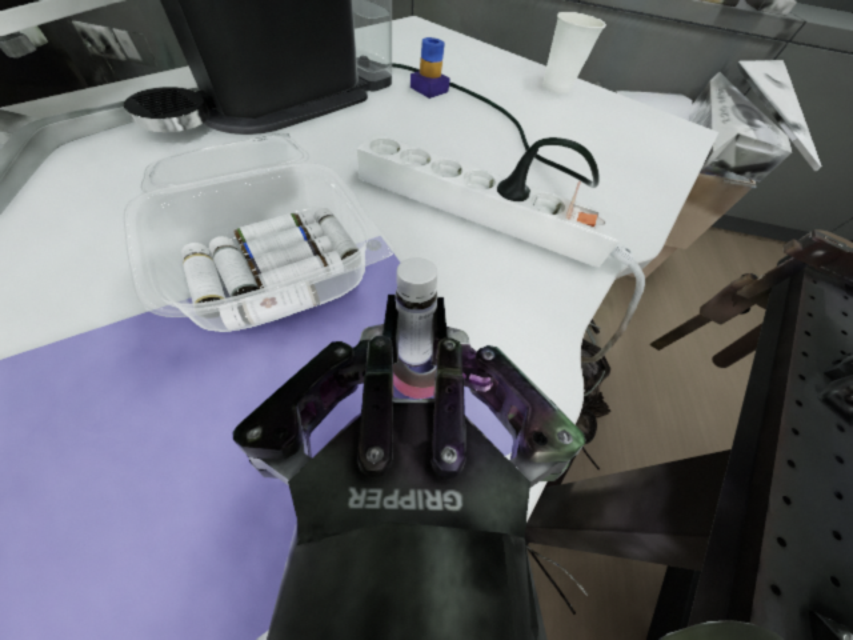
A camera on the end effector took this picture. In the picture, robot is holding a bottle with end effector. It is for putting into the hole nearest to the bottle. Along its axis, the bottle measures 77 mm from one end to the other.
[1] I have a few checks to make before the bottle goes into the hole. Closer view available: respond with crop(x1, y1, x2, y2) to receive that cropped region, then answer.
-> crop(330, 250, 550, 470)
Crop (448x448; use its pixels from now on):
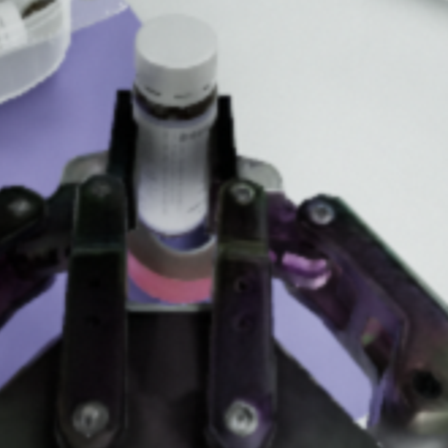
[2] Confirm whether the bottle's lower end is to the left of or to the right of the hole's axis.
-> Left
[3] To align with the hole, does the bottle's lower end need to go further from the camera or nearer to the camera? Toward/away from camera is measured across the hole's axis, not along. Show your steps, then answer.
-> Leading end at (171, 211), hole at (185, 218)
Gap along the axis ≈ 27.0 mm
Pushed straight in, it lands at (166, 243)
Its miss has a component of 27.9 px nearer to the camera
Scale that way ≈ 2.37 px/mm
Offset = 27.9 / 2.37 = 11.8 mm
Answer: Further
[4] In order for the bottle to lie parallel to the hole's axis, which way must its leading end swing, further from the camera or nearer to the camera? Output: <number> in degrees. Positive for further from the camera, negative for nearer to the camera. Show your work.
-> If it were straight, the bottle would be seen about 27° from end-on
It's seen about 34° from end-on
Its upper end leans 34 - 27 = 7° further from the camera, so its leading end points nearer to the camera
Answer: 7
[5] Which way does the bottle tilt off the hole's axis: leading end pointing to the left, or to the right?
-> Right
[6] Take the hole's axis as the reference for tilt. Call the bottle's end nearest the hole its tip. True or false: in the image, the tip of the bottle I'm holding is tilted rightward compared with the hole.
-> True
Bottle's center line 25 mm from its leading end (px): (173, 166)
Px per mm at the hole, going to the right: 2.6
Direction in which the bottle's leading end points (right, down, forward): [-0.04, 0.64, 0.76]
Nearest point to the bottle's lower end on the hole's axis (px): (192, 184)
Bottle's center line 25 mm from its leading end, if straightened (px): (177, 174)
